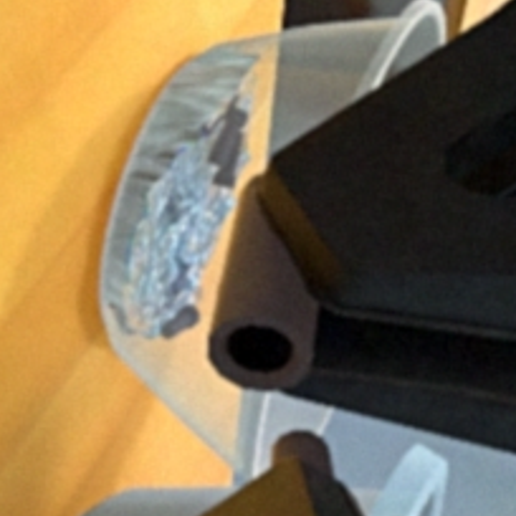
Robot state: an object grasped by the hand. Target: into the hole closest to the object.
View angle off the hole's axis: 43°
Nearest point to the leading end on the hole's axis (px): (246,417)
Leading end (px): (299,453)
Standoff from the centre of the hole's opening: 0.72 cm
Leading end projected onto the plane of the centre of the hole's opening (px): (309,388)
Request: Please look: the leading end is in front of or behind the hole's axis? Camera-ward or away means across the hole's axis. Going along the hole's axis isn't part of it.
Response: Behind
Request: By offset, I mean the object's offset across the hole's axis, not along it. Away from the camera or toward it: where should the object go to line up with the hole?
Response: Toward it
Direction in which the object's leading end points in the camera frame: [0.03, -0.47, 0.88]
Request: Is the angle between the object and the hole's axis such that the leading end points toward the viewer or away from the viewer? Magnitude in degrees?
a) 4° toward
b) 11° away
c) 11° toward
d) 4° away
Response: b
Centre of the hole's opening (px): (258,354)
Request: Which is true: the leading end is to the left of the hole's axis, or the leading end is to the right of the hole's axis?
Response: Right
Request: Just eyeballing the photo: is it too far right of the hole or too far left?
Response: It's too far right.
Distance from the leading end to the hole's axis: 0.53 cm
